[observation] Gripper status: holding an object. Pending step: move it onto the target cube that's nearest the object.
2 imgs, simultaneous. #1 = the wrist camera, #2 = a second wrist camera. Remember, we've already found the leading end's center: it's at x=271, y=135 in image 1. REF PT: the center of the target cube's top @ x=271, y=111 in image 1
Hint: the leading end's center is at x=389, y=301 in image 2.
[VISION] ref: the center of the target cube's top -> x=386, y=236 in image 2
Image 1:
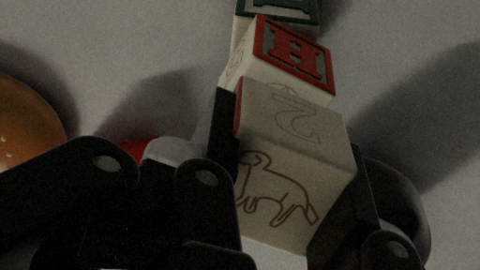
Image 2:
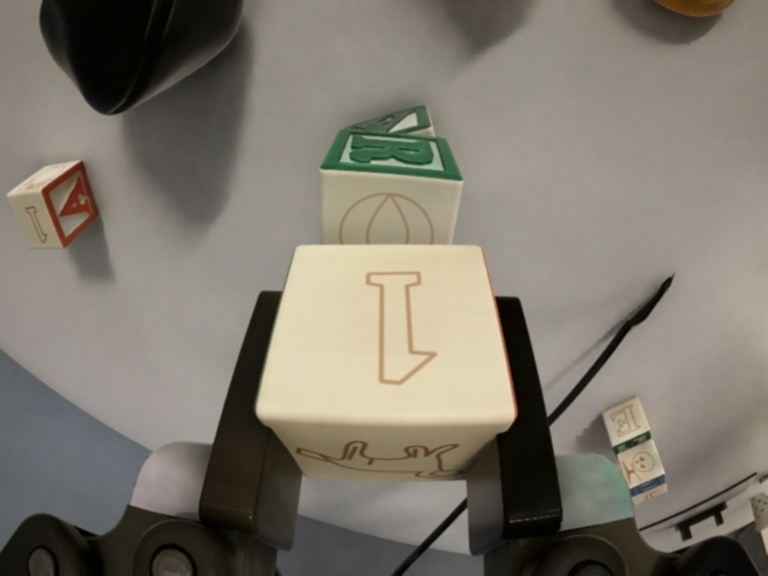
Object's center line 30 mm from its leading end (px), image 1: x=274, y=196

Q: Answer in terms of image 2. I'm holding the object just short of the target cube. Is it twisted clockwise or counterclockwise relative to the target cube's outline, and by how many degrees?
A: Counterclockwise, 5 degrees.
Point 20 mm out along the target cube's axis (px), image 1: x=269, y=150
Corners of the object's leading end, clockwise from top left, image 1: x=241, y=72, x=343, y=112, x=297, y=192, x=202, y=158

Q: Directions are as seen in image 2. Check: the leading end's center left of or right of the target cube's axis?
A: Right

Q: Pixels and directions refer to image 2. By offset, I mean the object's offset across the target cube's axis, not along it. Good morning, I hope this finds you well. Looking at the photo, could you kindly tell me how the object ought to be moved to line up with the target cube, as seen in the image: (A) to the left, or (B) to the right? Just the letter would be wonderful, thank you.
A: A

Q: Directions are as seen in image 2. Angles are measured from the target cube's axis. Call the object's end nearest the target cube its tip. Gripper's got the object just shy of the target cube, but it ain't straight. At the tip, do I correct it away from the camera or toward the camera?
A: Away

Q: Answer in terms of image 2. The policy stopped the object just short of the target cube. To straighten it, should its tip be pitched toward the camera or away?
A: Its tip should be pitched away from the camera.
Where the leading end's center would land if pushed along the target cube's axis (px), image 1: x=272, y=102

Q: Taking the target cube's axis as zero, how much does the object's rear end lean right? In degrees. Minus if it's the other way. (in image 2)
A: 1

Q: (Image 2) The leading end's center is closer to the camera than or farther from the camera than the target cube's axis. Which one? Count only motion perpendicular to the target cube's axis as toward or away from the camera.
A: Farther

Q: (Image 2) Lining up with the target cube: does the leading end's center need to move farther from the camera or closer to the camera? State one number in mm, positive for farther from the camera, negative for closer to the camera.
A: -3.2
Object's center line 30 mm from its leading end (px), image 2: x=385, y=459
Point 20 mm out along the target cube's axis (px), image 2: x=382, y=296
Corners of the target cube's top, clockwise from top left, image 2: x=317, y=166, x=465, y=179, x=441, y=295, x=320, y=286
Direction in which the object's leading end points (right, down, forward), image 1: [0.02, -0.48, 0.88]
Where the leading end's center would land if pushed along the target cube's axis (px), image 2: x=391, y=249
